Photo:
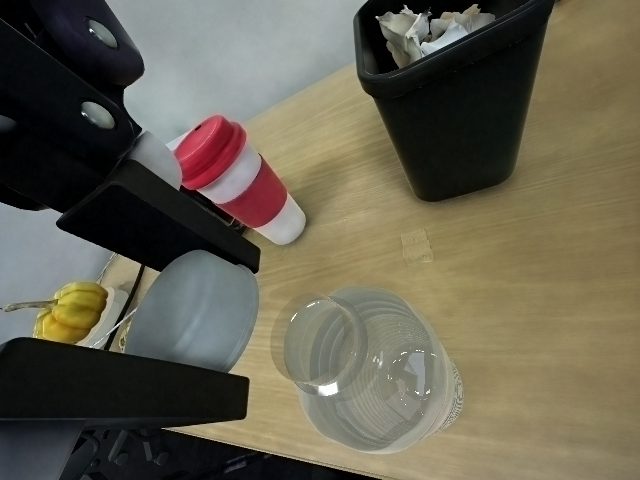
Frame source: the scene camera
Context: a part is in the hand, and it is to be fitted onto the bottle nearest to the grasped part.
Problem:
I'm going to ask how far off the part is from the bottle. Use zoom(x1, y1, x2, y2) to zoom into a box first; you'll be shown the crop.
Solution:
zoom(140, 180, 440, 480)
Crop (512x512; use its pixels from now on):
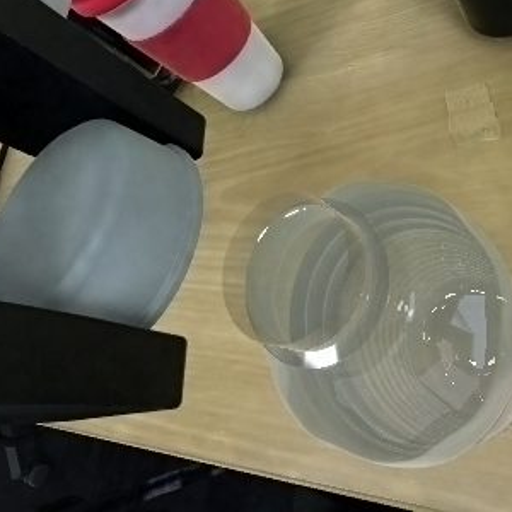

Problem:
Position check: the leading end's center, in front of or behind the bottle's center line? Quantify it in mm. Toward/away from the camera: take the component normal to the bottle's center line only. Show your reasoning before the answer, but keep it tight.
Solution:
Leading end at (126, 240), bottle at (301, 271)
Gap along the axis ≈ 31.0 mm
Pushed straight on, it lands at (252, 282)
Its miss has a component of 42.6 px away from the viewer
Scale that way ≈ 4.36 px/mm
Offset = 42.6 / 4.36 = 9.8 mm
Answer: Behind, 9.8 mm

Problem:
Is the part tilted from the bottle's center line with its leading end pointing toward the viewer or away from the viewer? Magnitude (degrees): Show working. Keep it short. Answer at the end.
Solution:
If it were straight, the part would be seen about 53° from end-on
It's seen about 57° from end-on
Its tail end leans 57 - 53 = 4° away from the viewer, so its leading end points toward the viewer
Answer: Toward, 4°

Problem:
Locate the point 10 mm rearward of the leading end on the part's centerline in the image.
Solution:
(60, 219)

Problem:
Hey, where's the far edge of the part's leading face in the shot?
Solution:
(79, 219)

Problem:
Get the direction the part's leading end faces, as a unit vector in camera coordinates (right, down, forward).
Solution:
[0.53, 0.49, 0.69]

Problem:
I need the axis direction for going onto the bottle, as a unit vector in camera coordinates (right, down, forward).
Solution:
[0.48, 0.50, 0.72]
